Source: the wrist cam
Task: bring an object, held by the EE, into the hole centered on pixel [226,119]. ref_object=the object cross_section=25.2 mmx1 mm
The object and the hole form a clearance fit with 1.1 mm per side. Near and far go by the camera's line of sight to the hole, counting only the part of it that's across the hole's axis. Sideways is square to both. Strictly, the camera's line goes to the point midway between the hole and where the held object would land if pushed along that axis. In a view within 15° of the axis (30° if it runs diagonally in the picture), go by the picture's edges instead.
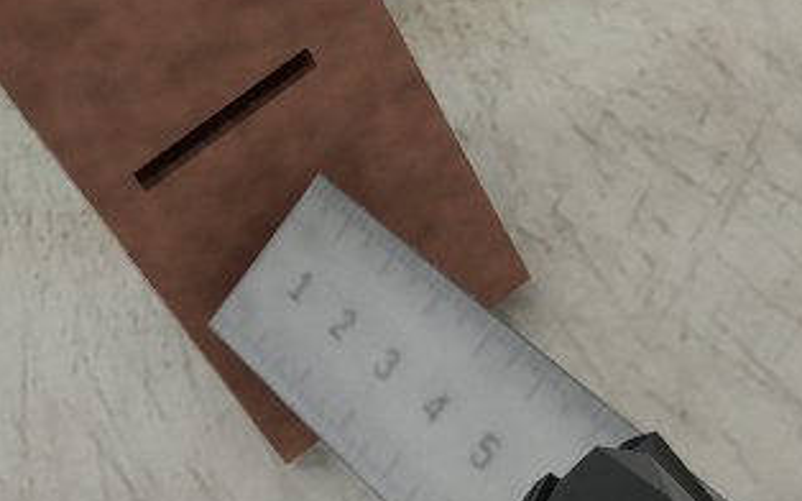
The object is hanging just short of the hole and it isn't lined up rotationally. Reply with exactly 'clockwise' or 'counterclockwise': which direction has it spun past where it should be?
counterclockwise
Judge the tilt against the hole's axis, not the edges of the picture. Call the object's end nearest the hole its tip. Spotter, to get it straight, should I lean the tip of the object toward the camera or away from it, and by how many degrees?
Away from the camera, 7°
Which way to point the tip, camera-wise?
Away from the camera.
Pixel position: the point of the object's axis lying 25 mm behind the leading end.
(367, 343)
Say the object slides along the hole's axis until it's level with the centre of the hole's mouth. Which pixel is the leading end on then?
(255, 240)
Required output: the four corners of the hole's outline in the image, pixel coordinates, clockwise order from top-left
(132, 174), (306, 47), (317, 66), (145, 192)
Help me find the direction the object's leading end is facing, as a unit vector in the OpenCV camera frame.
[-0.57, -0.47, 0.67]
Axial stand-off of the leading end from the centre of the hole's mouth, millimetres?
3.2 mm
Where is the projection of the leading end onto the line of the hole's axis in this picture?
(236, 128)
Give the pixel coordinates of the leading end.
(265, 250)
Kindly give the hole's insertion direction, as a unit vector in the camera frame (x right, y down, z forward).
[-0.47, -0.45, 0.76]
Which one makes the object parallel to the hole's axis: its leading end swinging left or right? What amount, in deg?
3 degrees right
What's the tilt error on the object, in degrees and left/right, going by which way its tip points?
3° left
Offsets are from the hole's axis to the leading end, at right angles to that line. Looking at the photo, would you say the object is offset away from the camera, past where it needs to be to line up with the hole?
Yes
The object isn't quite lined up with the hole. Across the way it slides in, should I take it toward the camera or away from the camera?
toward
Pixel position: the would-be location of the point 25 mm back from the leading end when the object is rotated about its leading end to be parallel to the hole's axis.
(346, 339)
